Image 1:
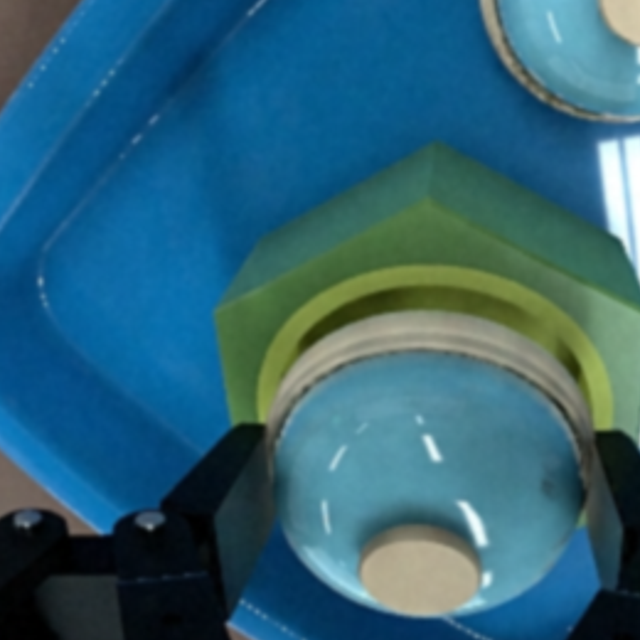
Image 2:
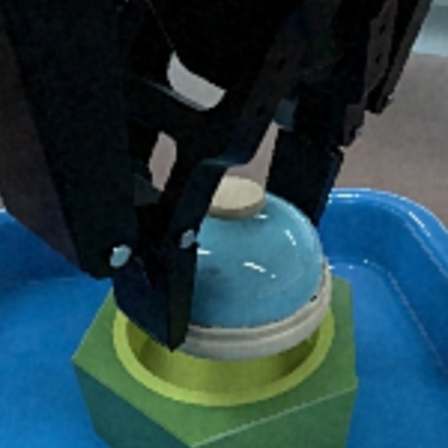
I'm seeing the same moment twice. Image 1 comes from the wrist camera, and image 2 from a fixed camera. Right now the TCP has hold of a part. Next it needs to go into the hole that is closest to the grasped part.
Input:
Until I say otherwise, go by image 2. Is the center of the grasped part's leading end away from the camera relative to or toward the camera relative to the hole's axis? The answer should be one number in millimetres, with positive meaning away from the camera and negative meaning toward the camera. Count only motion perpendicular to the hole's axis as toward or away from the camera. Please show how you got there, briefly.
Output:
Image 2: leading end at (233, 291), hole at (224, 316)
Image 1: leading end at (430, 446), hole at (433, 424)
Let g be the gap along the axis, d the offset away from image 2's camera, and s the offset to the right in image 2
s ≈ 3.3 mm
In image 2 it looks 8.3 mm out along the axis: 0.74 g + 0.67 d - 0.01 s = 8.3
In image 1 it looks -0.2 mm across the axis (right is positive): -0.7 d - 0.71 s = -0.2
Solving: g = 14.0 mm, d = -3.1 mm
Final answer: -3.1
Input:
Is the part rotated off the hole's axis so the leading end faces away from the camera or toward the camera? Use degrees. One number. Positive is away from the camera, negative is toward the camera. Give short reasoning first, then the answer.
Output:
If it were straight, the part would be seen about 51° from end-on
It's seen about 50° from end-on
Its rear end leans 51 - 50 = 1° toward the camera, so its leading end points away from the camera
Final answer: 1
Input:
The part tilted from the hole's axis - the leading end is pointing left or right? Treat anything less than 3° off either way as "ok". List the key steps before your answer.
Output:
Leading end at (233, 291)
30 mm back along its center line: (231, 217)
If it were straight, that would be at (231, 217)
The difference has a component of 0.5 px right
At about 3.22 px/mm, that's 0.5 / 3.22 = 0.2 mm
Its rear end leans asin(0.2 / 30) = 0° that way
Final answer: ok
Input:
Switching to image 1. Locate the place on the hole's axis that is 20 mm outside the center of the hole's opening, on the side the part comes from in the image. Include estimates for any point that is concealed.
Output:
(428, 480)
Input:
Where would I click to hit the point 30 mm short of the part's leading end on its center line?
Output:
(422, 545)
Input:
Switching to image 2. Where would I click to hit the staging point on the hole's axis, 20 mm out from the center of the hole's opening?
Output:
(223, 273)
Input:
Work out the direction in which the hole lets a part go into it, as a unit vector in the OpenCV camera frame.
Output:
[-0.01, 0.79, 0.61]
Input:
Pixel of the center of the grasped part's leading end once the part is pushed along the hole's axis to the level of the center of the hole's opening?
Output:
(233, 321)
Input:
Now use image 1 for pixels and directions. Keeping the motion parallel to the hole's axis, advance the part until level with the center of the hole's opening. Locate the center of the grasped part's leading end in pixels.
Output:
(434, 408)
